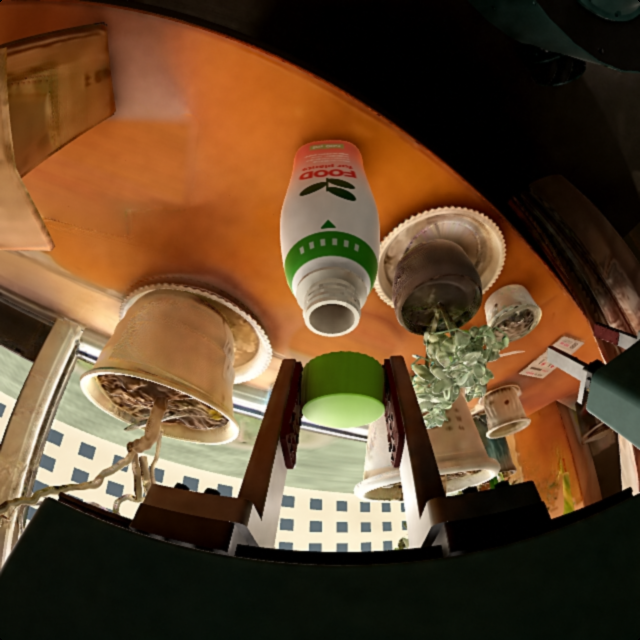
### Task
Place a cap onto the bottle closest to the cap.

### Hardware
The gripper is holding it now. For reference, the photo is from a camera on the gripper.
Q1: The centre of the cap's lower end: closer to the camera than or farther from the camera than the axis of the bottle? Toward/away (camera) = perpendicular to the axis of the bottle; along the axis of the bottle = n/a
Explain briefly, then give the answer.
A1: Leading end at [342, 375], bottle at [331, 319]
Gap along the axis ≈ 29.9 mm
Pushed straight on, it lands at [340, 316]
Its miss has a component of 2.5 px closer to the camera
Scale that way ≈ 1.48 px/mm
Offset = 2.5 / 1.48 = 1.7 mm
Answer: Closer
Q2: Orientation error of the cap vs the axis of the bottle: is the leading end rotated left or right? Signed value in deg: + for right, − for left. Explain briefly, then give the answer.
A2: Leading end at [342, 375]
10 mm back along its center line: [343, 398]
If it were straight, that would be at [343, 398]
The difference has a component of 0.2 px left
At about 2.72 px/mm, that's 0.2 / 2.72 = 0.1 mm
Its tail end leans asin(0.1 / 10) = 1° that way, so its leading end points right
Answer: 1
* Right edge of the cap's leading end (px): [383, 374]
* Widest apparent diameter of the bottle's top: 55 px
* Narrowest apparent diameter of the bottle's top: 36 px
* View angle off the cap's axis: 58°
